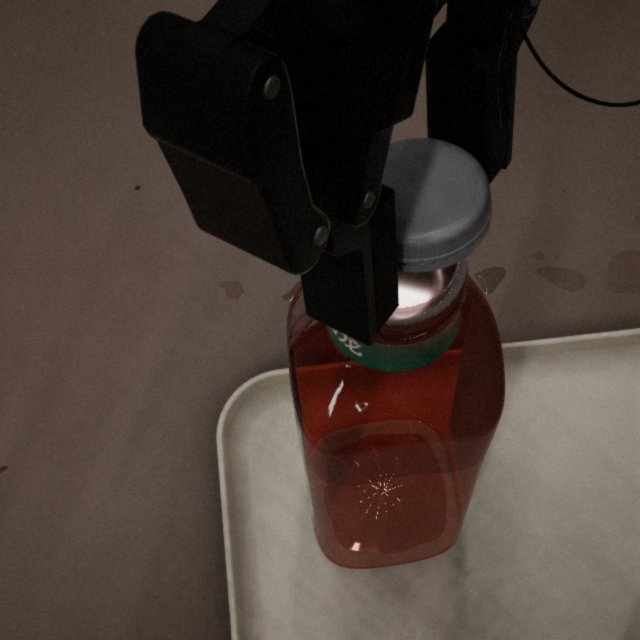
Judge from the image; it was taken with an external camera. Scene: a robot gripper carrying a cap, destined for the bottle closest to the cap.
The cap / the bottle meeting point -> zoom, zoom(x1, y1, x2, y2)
zoom(240, 50, 560, 370)
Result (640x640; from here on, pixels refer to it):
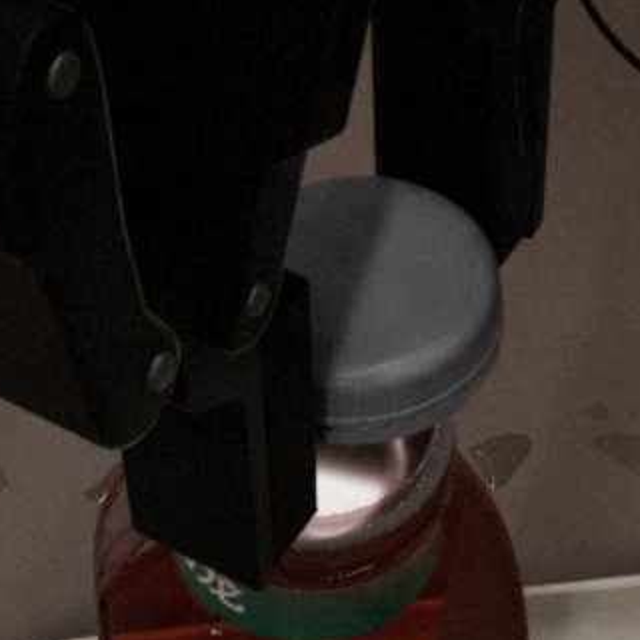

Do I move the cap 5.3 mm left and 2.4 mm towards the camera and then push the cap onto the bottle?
No. Tilt the cap's top 5° right and 10° towards the camera, pivoting on its lower end. Then make that move, and slide it straight on.
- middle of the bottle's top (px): [314, 368]
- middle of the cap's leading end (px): [355, 331]
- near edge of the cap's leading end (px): [346, 446]
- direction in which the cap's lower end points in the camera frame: [0.11, 0.59, 0.80]
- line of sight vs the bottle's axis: 30°
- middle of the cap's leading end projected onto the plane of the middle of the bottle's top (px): [353, 356]
